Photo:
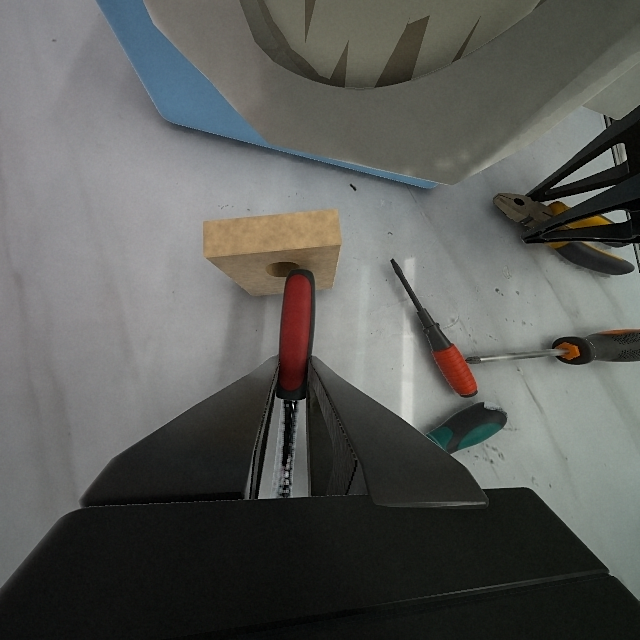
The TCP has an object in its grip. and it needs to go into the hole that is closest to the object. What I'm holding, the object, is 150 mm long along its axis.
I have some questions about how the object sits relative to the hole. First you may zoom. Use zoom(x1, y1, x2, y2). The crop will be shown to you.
zoom(200, 180, 380, 360)
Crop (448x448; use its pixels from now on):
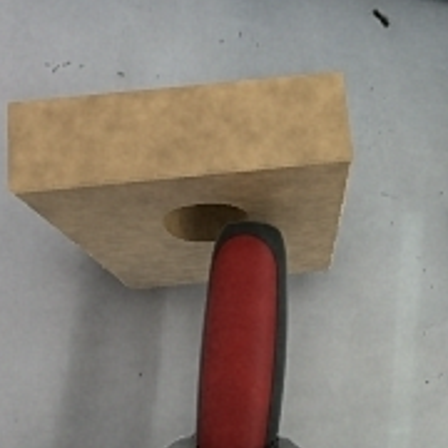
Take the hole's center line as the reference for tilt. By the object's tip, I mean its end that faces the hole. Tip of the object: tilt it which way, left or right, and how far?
10° to the left
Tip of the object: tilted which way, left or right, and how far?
10° to the right
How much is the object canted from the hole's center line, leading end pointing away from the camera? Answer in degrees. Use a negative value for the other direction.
0
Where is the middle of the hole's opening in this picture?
x=208, y=224
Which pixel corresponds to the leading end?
x=253, y=225
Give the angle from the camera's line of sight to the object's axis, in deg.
66°
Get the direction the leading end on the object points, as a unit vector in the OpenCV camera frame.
[0.08, -0.98, 0.17]
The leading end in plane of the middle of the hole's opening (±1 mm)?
yes
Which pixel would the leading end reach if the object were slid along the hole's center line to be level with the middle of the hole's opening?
x=253, y=221
